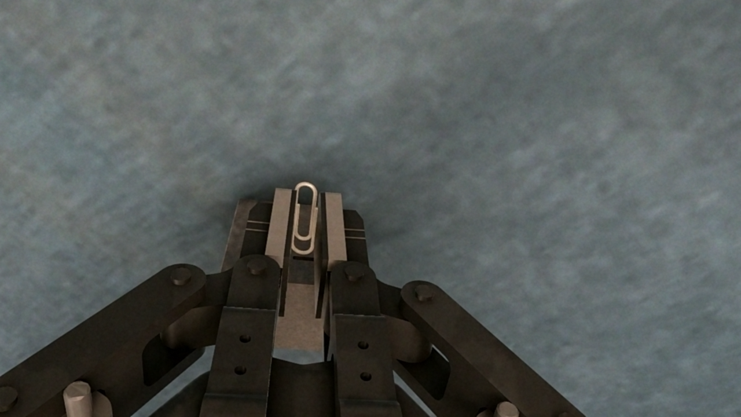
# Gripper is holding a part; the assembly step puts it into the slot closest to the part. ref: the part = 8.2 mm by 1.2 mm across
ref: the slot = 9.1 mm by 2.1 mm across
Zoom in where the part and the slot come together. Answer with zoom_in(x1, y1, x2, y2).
zoom_in(220, 170, 370, 320)
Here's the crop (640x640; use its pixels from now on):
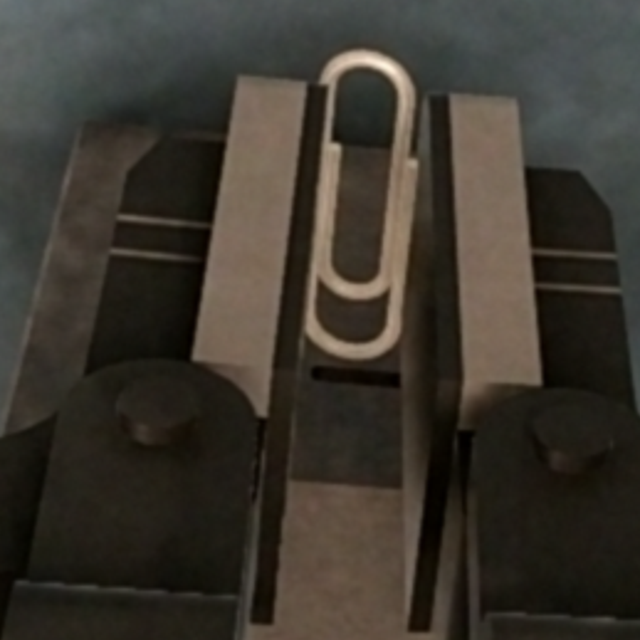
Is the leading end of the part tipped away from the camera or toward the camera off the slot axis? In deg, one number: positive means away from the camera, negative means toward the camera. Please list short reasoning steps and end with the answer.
Leading end at x=346, y=356
20 mm back along its center line: x=367, y=149
If it were straight, that would be at x=366, y=146
The difference has a component of 2.2 px toward the camera
At about 7.25 px/mm, that's 2.2 / 7.25 = 0.3 mm
Its rear end leans asin(0.3 / 20) = 1° that way, so its leading end points away from the camera
Answer: 1
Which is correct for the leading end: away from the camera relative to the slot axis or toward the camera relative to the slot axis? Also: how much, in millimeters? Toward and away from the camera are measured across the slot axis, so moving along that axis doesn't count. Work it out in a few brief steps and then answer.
Leading end at x=346, y=356, slot at x=365, y=377
Gap along the axis ≈ 5.4 mm
Pushed straight in, it lands at x=341, y=408
Its miss has a component of 33.4 px toward the camera
Scale that way ≈ 7.64 px/mm
Offset = 33.4 / 7.64 = 4.4 mm
Answer: toward, 4.4 mm
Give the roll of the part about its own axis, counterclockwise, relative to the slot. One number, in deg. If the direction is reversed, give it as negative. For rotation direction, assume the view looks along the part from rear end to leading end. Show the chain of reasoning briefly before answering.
Across its leading end, its midline runs from x=307, y=348 to x=384, y=364
Matched to the slot, that would run from x=306, y=352 to x=385, y=359
So it's rolled about 10° clockwise
Answer: -10
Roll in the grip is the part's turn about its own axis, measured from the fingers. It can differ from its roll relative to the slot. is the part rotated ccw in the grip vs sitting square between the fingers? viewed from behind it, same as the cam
no
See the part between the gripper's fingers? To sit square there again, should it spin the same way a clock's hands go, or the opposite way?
It should spin the opposite way to a clock's hands, by 12°.
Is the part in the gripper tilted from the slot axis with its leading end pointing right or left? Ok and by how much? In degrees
0°
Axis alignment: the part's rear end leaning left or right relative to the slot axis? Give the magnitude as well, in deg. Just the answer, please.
0°
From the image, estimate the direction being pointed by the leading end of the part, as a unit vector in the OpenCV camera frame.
[-0.14, 0.82, 0.55]
